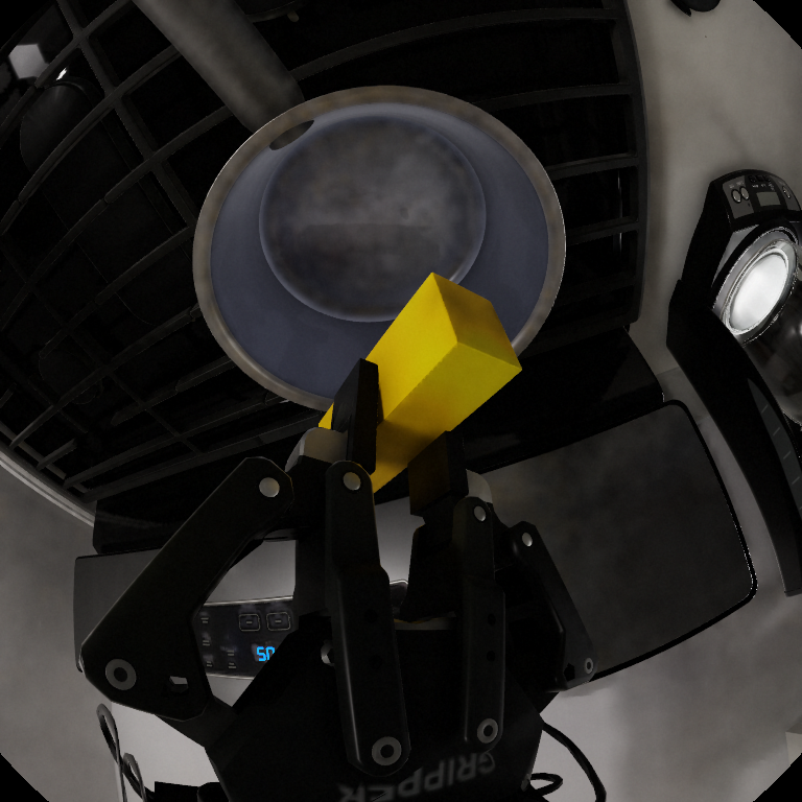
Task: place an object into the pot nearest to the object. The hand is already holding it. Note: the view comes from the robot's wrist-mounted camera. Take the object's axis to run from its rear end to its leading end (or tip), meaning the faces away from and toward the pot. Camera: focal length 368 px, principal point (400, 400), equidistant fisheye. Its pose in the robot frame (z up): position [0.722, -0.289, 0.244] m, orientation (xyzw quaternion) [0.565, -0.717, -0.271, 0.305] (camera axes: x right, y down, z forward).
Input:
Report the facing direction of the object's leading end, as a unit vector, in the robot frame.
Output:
[0.11, -0.01, -0.99]

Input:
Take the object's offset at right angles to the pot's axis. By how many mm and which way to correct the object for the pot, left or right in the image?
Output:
3.0 mm right

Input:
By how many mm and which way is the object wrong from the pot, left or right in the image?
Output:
3.0 mm left

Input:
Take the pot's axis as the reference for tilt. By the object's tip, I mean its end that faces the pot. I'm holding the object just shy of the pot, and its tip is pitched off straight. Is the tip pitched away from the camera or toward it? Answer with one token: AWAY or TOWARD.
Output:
TOWARD

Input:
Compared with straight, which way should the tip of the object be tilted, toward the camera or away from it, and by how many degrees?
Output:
Away from the camera, 6°

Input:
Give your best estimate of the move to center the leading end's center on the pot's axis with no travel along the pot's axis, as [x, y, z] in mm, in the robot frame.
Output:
[14.1, -3.8, 0.0]

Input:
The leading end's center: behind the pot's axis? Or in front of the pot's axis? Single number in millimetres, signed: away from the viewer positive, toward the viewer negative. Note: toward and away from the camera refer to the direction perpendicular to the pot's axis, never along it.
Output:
14.3

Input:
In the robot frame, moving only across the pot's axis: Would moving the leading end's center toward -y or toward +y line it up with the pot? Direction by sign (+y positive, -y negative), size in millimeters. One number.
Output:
-3.8
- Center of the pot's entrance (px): (385, 287)
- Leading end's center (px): (391, 370)
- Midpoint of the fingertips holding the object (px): (395, 396)
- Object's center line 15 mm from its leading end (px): (397, 404)
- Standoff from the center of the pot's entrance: 33.5 mm
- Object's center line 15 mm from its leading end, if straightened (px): (397, 401)
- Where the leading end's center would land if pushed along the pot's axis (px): (383, 317)
